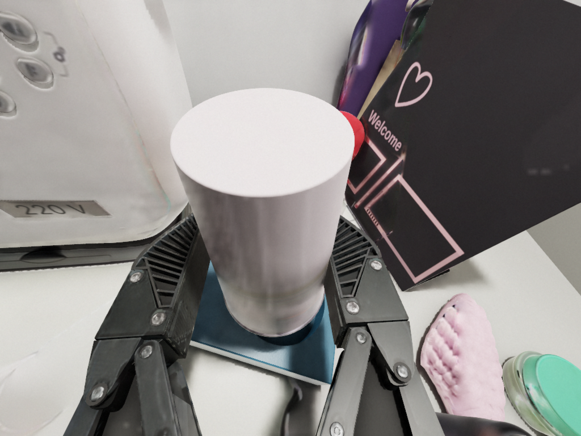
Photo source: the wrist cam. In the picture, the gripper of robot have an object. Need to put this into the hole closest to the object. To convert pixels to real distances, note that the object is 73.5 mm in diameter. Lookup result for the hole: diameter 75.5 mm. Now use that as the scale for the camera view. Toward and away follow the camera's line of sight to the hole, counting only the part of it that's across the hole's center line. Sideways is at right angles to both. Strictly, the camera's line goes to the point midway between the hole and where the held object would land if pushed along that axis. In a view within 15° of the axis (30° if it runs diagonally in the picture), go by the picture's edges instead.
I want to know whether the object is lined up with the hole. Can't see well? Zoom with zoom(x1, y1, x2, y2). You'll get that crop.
zoom(120, 60, 440, 380)
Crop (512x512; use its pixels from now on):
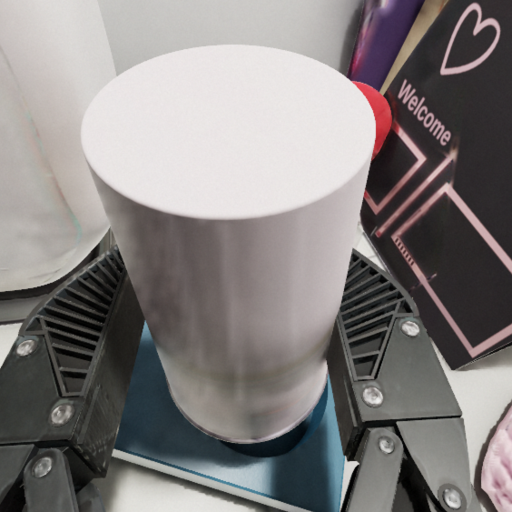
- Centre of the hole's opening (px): [261, 377]
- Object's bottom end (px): [247, 352]
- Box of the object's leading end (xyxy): [166, 283, 328, 444]
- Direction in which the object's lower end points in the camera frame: [-0.02, 0.60, 0.80]
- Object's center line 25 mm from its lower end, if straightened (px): [259, 330]
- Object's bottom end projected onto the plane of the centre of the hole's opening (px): [235, 377]
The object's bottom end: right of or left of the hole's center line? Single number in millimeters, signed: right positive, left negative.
-11.8
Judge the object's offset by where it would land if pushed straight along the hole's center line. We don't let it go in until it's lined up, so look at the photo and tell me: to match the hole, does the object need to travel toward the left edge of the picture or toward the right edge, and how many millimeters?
Toward the right edge, 11.8 mm
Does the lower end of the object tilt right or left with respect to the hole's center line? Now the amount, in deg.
11 degrees right
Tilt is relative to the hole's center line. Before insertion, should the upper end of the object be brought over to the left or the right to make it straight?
right
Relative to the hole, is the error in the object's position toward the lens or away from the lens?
Toward the lens
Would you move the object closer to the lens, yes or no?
No
